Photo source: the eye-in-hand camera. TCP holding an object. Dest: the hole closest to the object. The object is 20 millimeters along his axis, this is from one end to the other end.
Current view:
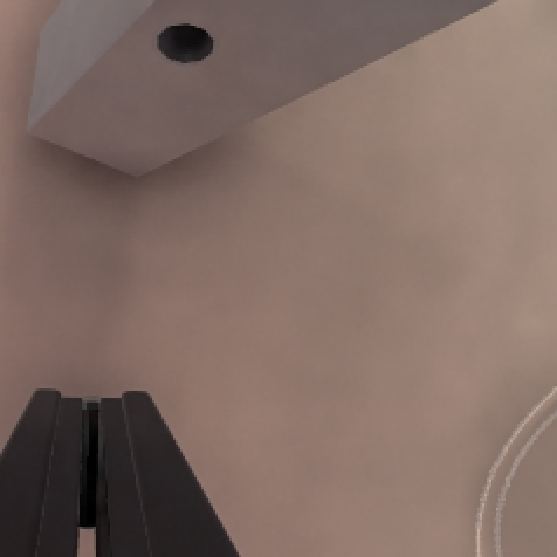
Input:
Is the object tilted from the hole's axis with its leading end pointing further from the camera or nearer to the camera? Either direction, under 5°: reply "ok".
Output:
further

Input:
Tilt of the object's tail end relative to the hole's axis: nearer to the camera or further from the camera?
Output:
nearer

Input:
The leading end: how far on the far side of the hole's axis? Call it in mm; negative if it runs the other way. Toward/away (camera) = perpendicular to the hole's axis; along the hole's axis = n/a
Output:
5.2

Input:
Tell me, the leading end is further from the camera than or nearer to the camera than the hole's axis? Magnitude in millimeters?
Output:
further, 5.2 mm

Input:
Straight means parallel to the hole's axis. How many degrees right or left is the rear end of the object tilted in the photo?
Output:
10° right.
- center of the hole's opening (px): (184, 44)
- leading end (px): (91, 394)
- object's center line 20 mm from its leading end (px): (87, 526)
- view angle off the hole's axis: 60°
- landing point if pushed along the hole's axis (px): (155, 67)
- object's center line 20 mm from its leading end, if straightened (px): (66, 518)
